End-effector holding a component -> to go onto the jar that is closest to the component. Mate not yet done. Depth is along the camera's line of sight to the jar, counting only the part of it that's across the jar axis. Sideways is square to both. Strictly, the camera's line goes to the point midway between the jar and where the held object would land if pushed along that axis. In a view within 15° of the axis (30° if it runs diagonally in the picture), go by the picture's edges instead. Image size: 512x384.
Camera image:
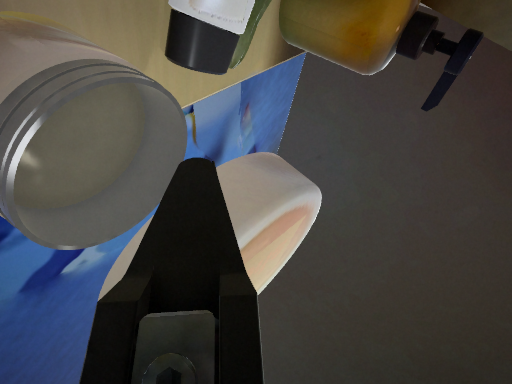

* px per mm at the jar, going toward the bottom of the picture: 3.1
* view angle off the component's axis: 69°

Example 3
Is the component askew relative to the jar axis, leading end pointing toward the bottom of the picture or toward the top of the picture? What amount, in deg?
up, 8°
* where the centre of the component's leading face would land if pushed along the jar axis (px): [129, 182]

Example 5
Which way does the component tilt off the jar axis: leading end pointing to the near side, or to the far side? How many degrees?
0°
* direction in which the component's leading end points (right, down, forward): [-0.70, -0.61, 0.37]
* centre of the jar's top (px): [117, 170]
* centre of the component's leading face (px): [209, 245]

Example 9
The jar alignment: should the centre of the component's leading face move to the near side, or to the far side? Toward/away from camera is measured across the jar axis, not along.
near side
